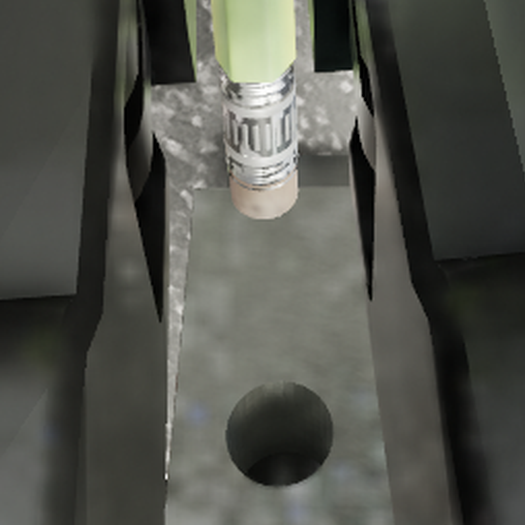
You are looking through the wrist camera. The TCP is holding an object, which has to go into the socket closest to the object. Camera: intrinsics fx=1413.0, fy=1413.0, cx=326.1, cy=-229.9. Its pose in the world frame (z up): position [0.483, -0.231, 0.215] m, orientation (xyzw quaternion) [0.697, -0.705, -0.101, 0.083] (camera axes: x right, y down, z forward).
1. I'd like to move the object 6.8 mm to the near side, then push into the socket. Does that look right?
No. Tilt the object's tail end 4 degrees to the near side, pivoting on its leading end. Then make that move, and push it straight in.
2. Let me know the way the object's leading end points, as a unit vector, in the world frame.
[-0.95, 0.00, -0.31]
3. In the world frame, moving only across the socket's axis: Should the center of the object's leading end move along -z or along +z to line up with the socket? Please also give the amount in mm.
+z, 6.3 mm
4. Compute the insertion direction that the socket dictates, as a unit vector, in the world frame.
[-0.92, 0.00, -0.38]
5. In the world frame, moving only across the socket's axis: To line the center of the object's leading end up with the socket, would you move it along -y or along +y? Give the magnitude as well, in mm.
-y, 0.4 mm
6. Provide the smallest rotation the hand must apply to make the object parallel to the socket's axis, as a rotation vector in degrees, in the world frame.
[0, -4, 0]
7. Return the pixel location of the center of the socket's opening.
x=279, y=432
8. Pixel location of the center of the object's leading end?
x=264, y=195
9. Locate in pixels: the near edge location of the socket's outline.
x=284, y=486
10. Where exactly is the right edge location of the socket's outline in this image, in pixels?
x=333, y=426
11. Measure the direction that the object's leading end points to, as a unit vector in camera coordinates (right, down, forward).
[0.02, 0.84, 0.54]
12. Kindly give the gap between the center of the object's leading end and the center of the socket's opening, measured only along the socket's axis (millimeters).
34.5 mm
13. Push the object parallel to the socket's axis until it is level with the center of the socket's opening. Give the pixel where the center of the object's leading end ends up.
x=278, y=375
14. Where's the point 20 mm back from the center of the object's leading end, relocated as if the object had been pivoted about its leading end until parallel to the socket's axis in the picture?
x=254, y=64
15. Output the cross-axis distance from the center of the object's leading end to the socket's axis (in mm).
6.8 mm
